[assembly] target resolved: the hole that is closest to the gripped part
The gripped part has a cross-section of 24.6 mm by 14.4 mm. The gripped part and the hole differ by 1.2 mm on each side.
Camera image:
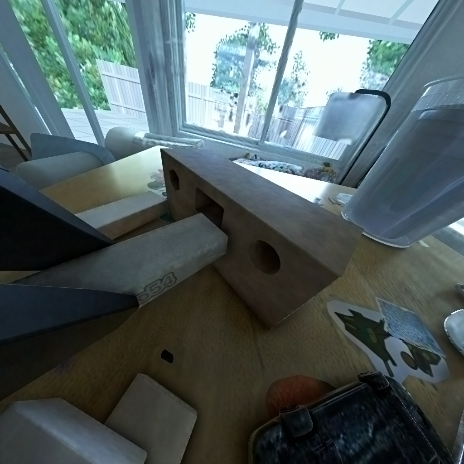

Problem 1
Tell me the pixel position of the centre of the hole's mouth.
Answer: (207, 209)

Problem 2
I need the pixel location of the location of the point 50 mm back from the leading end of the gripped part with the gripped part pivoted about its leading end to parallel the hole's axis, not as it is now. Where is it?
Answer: (100, 281)

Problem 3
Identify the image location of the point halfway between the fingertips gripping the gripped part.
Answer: (116, 279)

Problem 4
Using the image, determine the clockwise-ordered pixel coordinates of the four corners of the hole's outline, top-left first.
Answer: (195, 185), (224, 208), (220, 233), (195, 209)

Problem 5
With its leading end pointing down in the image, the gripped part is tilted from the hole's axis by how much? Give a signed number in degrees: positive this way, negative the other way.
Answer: -3

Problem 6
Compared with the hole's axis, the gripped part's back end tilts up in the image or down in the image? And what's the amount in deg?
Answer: Down, 3°

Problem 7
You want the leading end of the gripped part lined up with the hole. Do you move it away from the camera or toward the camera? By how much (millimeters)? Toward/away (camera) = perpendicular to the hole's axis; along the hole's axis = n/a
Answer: Away, 1.7 mm

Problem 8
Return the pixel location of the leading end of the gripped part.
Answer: (213, 232)

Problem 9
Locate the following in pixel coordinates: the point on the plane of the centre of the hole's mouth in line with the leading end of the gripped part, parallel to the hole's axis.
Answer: (217, 230)

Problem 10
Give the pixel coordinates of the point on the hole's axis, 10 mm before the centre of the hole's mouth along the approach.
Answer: (192, 213)
